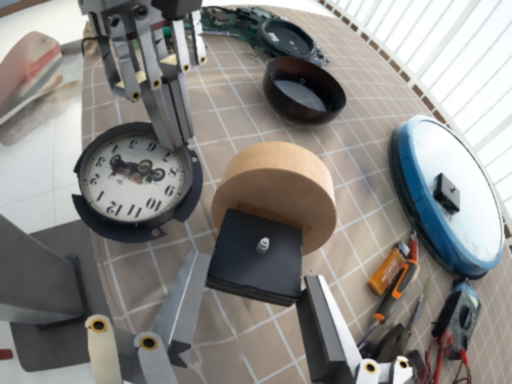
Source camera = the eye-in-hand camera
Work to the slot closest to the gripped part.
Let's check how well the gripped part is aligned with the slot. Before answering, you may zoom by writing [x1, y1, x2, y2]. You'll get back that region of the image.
[190, 150, 360, 320]
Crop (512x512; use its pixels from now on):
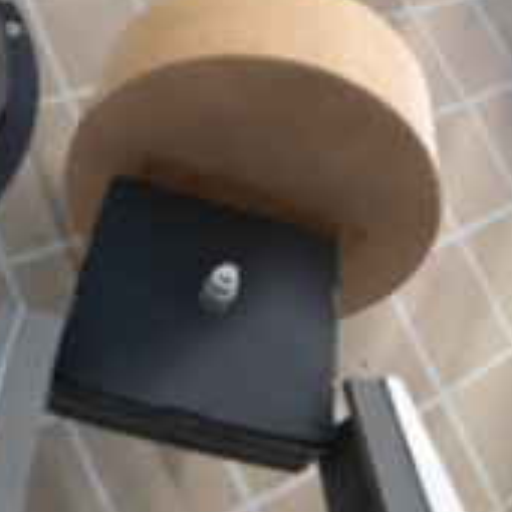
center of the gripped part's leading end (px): (220, 223)
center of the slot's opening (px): (249, 216)
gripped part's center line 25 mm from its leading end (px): (206, 307)
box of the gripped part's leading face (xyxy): [103, 169, 339, 271]
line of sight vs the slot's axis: 46 degrees
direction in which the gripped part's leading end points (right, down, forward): [0.14, -0.65, 0.75]
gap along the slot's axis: 6.9 mm
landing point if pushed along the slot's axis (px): (223, 203)
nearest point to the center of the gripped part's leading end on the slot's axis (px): (246, 237)
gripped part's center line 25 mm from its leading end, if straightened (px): (205, 305)

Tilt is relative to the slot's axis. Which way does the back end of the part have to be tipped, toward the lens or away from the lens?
Toward the lens

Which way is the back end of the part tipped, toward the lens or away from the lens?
Away from the lens

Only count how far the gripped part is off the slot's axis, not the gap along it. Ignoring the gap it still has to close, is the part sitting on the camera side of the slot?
Yes

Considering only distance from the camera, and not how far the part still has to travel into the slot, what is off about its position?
It is too close to the camera

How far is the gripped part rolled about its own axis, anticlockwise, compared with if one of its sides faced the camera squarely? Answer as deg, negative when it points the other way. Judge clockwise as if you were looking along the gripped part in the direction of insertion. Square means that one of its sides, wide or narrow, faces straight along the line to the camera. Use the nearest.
-10

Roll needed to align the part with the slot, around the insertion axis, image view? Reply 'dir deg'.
cw 4
